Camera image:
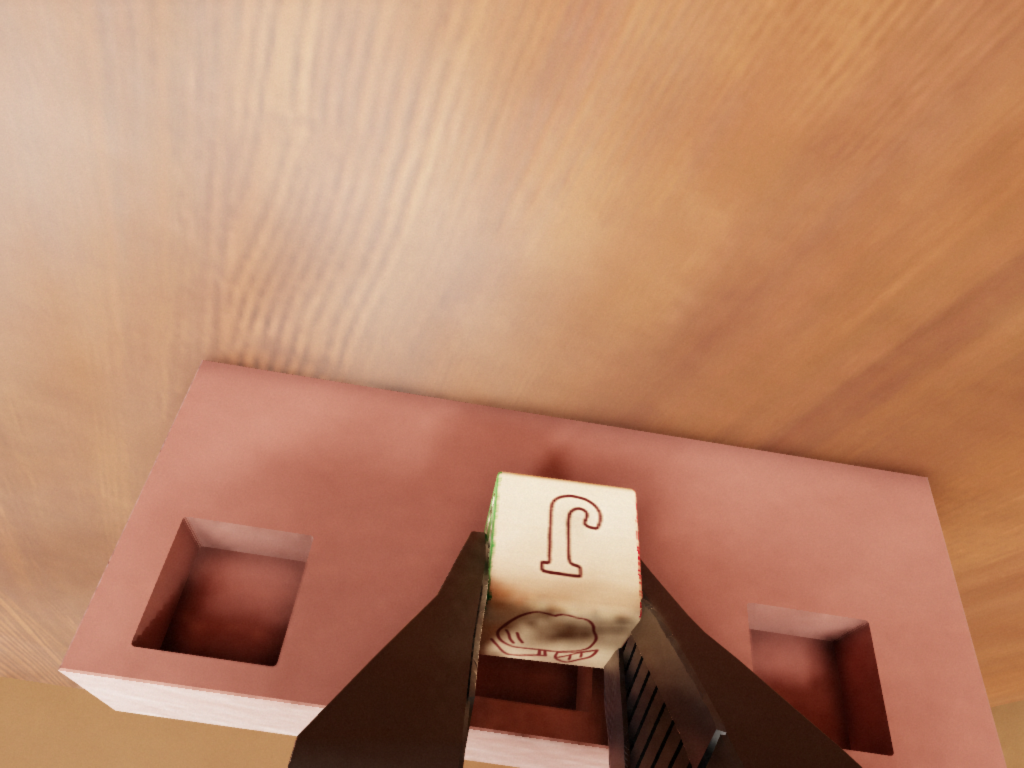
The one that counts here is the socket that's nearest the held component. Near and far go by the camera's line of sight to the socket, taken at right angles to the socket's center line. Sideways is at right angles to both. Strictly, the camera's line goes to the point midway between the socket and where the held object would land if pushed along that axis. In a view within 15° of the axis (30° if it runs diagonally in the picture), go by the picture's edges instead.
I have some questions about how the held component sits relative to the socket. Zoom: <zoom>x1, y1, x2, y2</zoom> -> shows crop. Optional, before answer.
<zoom>420, 468, 720, 768</zoom>
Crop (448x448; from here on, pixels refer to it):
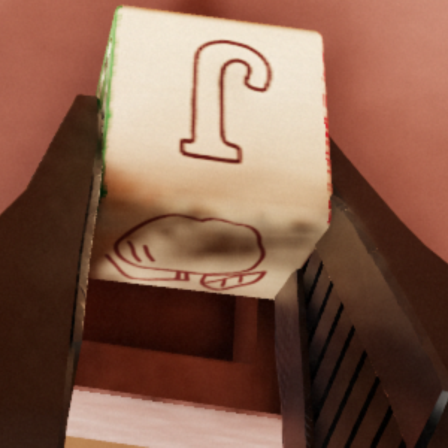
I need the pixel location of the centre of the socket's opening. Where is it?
[160, 245]
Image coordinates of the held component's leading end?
[181, 196]
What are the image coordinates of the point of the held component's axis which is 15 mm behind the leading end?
[199, 153]
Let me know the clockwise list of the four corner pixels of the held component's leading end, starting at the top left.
[93, 99], [274, 122], [279, 303], [76, 280]
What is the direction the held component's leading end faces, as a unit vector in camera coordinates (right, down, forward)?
[-0.14, 0.64, 0.75]
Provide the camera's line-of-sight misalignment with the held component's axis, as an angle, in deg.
26
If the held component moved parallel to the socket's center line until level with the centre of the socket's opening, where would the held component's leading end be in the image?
[177, 204]
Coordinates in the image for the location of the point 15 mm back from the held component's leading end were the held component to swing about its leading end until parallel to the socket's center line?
[198, 160]
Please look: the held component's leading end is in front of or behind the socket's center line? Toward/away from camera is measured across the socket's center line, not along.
behind
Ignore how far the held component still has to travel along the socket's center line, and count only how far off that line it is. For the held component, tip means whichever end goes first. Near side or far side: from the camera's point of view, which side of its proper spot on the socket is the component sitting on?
Far side
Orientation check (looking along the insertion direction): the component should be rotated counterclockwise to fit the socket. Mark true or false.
False
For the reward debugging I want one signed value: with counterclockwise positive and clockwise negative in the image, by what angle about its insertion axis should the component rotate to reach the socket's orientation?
-2°
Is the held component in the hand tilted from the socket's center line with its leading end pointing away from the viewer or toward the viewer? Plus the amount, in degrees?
5 degrees toward
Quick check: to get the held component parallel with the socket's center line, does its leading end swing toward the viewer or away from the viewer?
away
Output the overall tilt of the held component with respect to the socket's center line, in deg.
5
